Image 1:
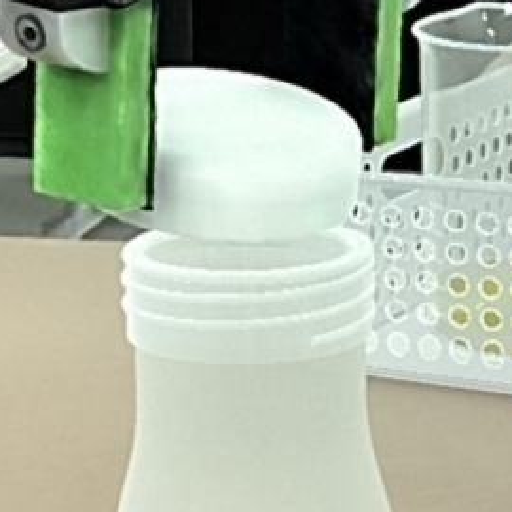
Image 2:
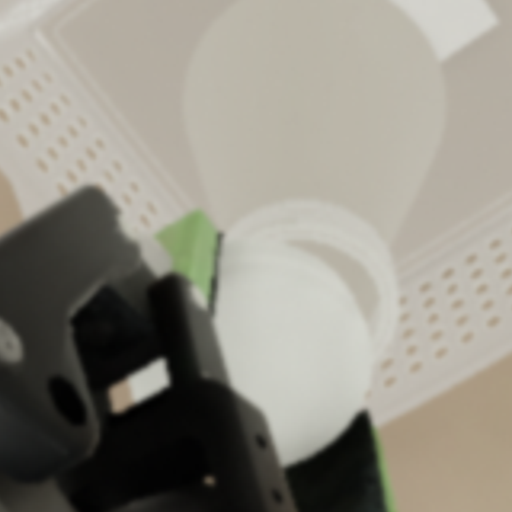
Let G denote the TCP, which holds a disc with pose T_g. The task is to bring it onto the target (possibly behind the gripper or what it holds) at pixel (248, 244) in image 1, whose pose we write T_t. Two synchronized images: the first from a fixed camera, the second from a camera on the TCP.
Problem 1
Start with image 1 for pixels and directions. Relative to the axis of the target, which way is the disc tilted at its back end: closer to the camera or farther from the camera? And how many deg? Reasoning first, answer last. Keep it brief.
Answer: If it were straight, the disc would be seen about 78° from end-on
It's seen about 69° from end-on
Its back end leans 78 - 69 = 9° closer to the camera, so its leading end points farther from the camera
=> closer, 9°

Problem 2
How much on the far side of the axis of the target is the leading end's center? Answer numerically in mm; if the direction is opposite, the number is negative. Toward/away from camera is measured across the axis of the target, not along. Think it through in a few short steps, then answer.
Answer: Image 1: leading end at [212, 188], target at [248, 244]
Image 2: leading end at [246, 346], target at [300, 312]
Let g be the gap along the axis, d the offset away from image 1's camera, and s the offset to the right in image 1
s ≈ -6.3 mm
In image 1 it looks 10.4 mm out along the axis: 0.97 g + 0.23 d = 10.4
In image 2 it looks -11.4 mm across the axis (right is positive): -0.99 d + 0.11 s = -11.4
Solving: g = 8.2 mm, d = 10.8 mm
=> 10.8

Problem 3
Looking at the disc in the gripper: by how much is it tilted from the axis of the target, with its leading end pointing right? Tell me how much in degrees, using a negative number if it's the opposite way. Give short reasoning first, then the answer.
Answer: Leading end at [212, 188]
10 mm back along its center line: [217, 137]
If it were straight, that would be at [210, 134]
The difference has a component of 7.1 px right
At about 5.5 px/mm, that's 7.1 / 5.5 = 1.3 mm
Its back end leans asin(1.3 / 10) = 7° that way, so its leading end points left
=> -7

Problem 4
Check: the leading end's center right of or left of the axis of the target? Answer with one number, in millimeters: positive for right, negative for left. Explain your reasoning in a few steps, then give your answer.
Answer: Leading end at [212, 188], target at [248, 244]
Gap along the axis ≈ 8.2 mm
Pushed straight on, it lands at [213, 232]
Its miss has a component of 34.8 px left
Scale that way ≈ 5.52 px/mm
Offset = 34.8 / 5.52 = 6.3 mm
=> -6.3
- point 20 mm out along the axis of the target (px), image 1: [245, 135]
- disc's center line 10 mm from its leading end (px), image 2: [250, 367]
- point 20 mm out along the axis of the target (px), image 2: [296, 361]
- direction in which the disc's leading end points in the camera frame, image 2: [-0.14, -0.17, 0.98]
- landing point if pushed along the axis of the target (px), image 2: [250, 327]
